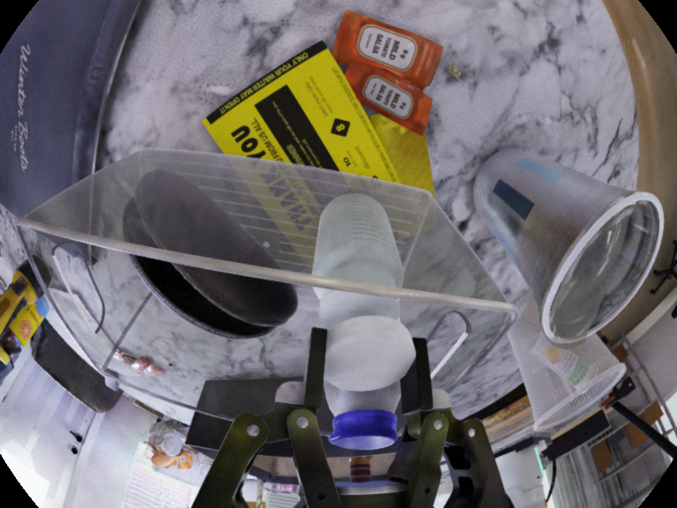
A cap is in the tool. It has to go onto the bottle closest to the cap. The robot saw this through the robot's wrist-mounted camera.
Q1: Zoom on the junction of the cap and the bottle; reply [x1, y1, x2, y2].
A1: [270, 260, 410, 400]
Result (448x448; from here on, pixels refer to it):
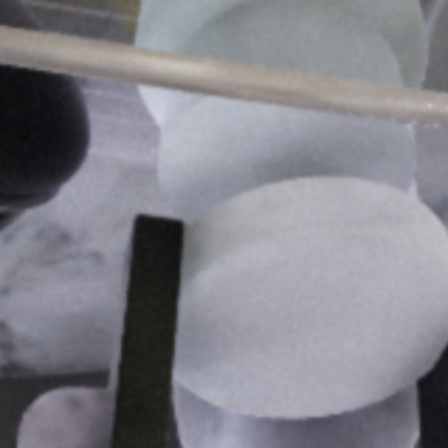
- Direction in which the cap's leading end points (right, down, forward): [-0.04, -0.48, 0.88]
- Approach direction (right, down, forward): [0.01, -0.56, 0.83]

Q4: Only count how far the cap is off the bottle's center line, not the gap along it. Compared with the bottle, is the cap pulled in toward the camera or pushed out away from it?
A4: Pushed out

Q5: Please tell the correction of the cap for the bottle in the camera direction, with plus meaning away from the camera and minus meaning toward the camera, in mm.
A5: -14 mm
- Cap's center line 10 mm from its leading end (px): [315, 333]
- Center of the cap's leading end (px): [307, 284]

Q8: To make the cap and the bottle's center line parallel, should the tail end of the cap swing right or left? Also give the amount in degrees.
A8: Left, 3.3°

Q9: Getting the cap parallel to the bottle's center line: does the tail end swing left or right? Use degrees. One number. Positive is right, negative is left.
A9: -3.3

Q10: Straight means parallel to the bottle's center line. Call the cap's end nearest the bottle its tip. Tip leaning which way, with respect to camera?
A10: Away from the camera.

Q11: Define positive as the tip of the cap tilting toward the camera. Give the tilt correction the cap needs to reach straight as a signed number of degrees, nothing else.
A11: 4.7
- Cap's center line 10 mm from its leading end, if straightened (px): [311, 336]
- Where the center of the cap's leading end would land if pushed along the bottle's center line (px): [303, 228]
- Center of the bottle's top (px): [287, 174]
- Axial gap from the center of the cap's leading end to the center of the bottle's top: 12 mm
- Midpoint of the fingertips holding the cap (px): [309, 246]
